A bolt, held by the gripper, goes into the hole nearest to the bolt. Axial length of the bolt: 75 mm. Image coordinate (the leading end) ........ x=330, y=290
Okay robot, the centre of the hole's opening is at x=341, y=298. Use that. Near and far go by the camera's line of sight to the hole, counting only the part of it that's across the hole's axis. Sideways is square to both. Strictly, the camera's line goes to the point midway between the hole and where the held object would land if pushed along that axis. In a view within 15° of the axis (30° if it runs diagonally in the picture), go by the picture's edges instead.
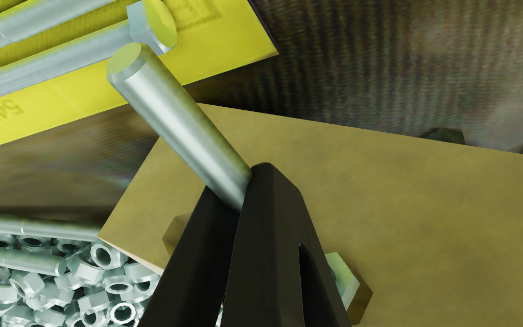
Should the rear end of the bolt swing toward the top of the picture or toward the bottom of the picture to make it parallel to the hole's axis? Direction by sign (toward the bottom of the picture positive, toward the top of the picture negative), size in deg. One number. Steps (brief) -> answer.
Leading end at x=330, y=290
50 mm back along its center line: x=217, y=163
If it were straight, that would be at x=203, y=182
The difference has a component of 23.0 px toward the top of the picture
At about 5.97 px/mm, that's 23.0 / 5.97 = 3.9 mm
Its rear end leans asin(3.9 / 50) = 4° that way, so its leading end points toward the bottom of the picture
So: 4

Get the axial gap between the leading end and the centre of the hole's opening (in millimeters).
5.5 mm

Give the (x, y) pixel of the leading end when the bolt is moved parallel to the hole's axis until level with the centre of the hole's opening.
x=340, y=299

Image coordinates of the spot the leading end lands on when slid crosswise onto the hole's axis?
x=331, y=289
